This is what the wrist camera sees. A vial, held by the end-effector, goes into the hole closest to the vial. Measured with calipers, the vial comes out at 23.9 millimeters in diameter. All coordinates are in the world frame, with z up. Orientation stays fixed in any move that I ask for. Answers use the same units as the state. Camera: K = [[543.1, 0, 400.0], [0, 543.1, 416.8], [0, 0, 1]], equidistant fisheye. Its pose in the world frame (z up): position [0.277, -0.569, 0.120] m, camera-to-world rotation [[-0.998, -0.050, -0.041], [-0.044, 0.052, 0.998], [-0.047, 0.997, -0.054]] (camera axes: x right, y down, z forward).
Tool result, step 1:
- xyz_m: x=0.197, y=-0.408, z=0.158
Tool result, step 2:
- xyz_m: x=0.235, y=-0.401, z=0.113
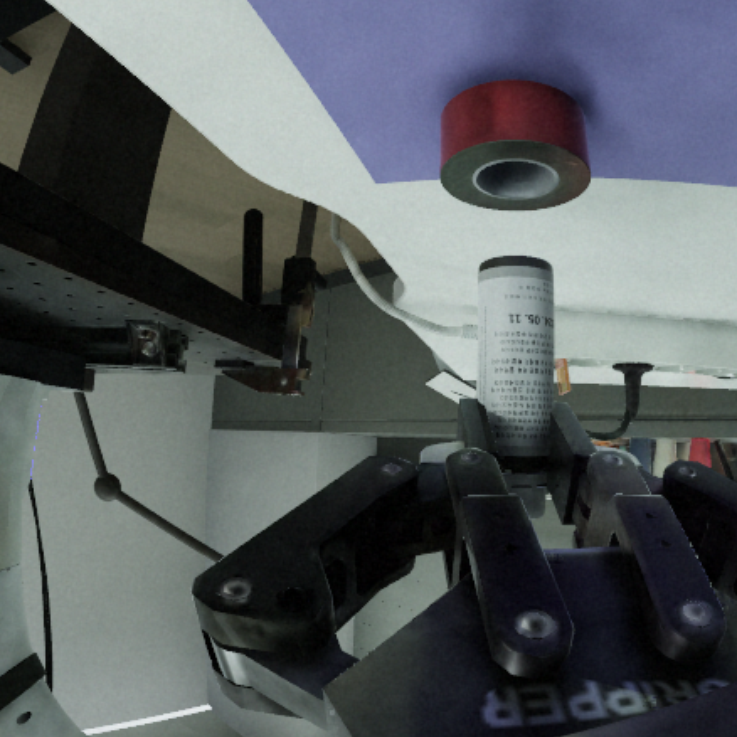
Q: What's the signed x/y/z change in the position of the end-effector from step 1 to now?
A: x=0.038, y=0.007, z=-0.045

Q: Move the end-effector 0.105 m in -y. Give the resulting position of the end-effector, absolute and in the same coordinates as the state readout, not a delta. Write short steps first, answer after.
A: Now at x=0.235, y=-0.401, z=0.113
Move by x=0.000, y=-0.105, z=0.000
x: 0.235 + 0.000 = 0.235
y: -0.401 - 0.105 = -0.506
z: 0.113 + 0.000 = 0.113
Answer: x=0.235, y=-0.506, z=0.113

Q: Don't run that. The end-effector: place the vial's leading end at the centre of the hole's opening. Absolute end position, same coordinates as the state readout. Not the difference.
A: x=0.233, y=-0.396, z=0.080
